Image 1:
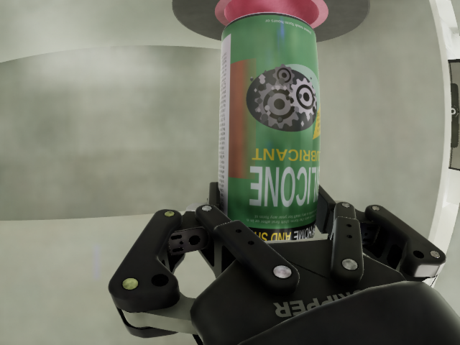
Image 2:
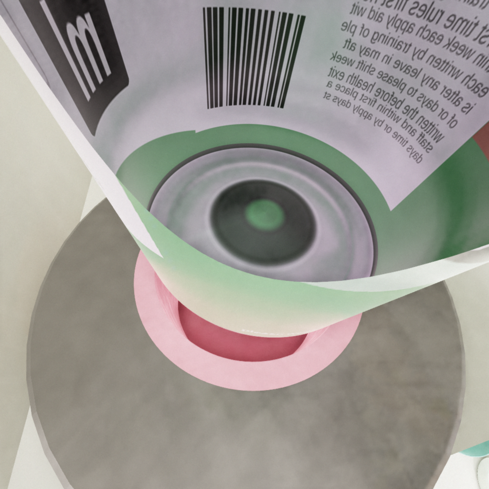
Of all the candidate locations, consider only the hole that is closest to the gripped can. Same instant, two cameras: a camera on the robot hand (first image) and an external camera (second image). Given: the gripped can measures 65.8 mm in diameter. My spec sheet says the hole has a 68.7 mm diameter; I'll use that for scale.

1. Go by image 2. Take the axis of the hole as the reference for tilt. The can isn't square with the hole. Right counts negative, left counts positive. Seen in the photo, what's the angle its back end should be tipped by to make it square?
4°

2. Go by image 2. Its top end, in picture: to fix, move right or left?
left

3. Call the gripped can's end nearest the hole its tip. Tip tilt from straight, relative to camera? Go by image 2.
3° away from the camera.

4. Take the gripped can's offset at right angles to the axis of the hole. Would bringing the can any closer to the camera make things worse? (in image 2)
No

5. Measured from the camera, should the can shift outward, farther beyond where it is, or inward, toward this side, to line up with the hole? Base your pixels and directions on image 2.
Inward

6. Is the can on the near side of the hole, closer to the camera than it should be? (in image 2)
No

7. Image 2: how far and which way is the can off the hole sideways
2.4 mm right

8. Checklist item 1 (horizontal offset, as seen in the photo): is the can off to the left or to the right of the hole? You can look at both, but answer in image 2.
Right
